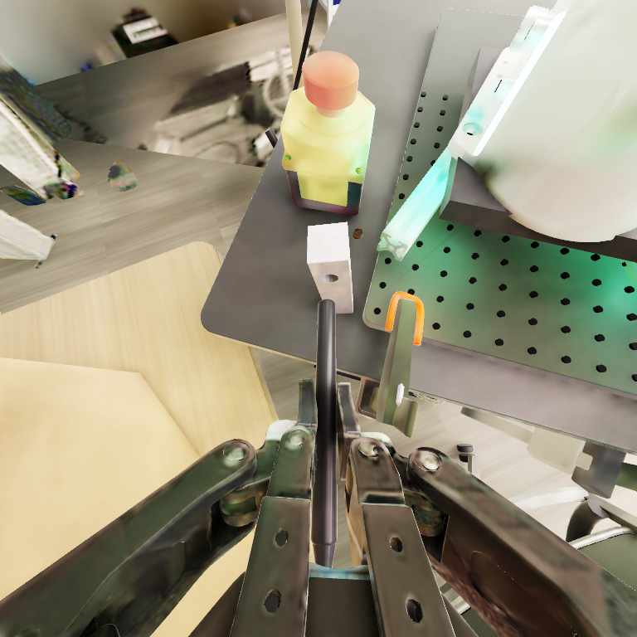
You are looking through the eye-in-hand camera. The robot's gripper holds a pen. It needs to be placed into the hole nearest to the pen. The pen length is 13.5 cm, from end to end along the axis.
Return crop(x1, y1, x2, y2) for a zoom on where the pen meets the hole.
crop(270, 260, 370, 360)
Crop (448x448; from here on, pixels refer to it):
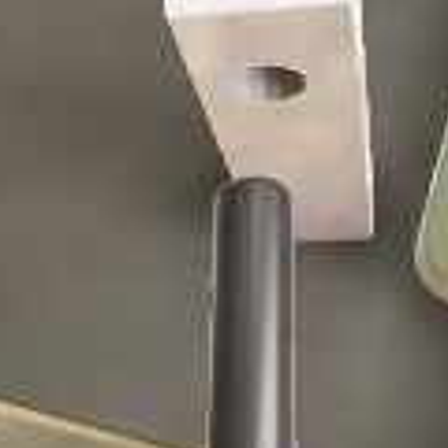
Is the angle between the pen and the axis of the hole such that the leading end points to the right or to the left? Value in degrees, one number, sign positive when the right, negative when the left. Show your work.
Leading end at (254, 190)
30 mm back along its center line: (252, 384)
If it were straight, that would be at (255, 397)
The difference has a component of 3.0 px to the left
At about 7.59 px/mm, that's 3.0 / 7.59 = 0.4 mm
Its rear end leans asin(0.4 / 30) = 1° that way, so its leading end points to the right
Answer: +1
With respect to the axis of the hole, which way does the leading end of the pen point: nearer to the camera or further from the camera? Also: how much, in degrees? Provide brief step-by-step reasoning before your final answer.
If it were straight, the pen would be seen about 69° from end-on
It's seen about 57° from end-on
Its rear end leans 69 - 57 = 12° nearer to the camera, so its leading end points further from the camera
Answer: 12 degrees further
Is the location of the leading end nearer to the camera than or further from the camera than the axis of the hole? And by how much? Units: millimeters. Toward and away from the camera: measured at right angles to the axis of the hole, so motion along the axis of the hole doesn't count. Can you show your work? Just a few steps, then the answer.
Leading end at (254, 190), hole at (266, 84)
Gap along the axis ≈ 15.7 mm
Pushed straight in, it lands at (253, 92)
Its miss has a component of 7.7 px further from the camera
Scale that way ≈ 3.1 px/mm
Offset = 7.7 / 3.1 = 2.5 mm
Answer: 2.5 mm further
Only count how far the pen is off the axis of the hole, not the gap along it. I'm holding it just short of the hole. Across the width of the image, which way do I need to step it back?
To the right.
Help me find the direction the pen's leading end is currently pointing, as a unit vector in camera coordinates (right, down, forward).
[0.02, -0.87, 0.49]
